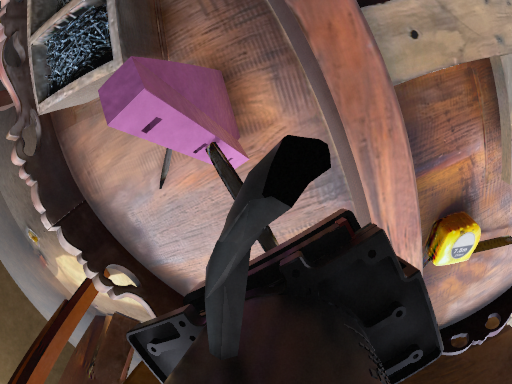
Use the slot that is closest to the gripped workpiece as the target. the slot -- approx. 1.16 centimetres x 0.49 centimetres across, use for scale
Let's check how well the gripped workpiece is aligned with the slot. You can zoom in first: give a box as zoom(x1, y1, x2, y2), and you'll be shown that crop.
zoom(140, 100, 240, 200)
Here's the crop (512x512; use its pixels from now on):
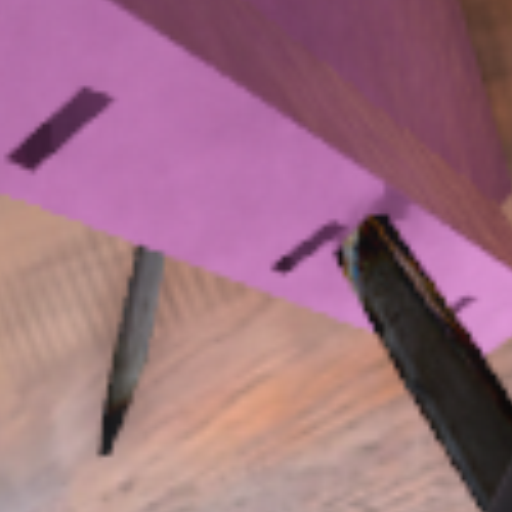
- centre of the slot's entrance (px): x=308, y=247
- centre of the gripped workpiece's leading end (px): x=359, y=233
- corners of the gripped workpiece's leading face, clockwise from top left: x=368, y=213, x=386, y=213, x=350, y=252, x=332, y=254
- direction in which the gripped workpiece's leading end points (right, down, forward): [-0.52, -0.84, 0.16]
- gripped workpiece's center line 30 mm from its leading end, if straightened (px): x=464, y=412
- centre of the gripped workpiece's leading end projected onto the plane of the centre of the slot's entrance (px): x=355, y=226

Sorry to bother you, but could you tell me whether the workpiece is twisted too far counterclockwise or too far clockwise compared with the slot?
Counterclockwise

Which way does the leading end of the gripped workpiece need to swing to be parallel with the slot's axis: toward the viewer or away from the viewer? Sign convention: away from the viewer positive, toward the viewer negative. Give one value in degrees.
0

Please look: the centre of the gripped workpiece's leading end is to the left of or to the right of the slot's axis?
right
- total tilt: 0°
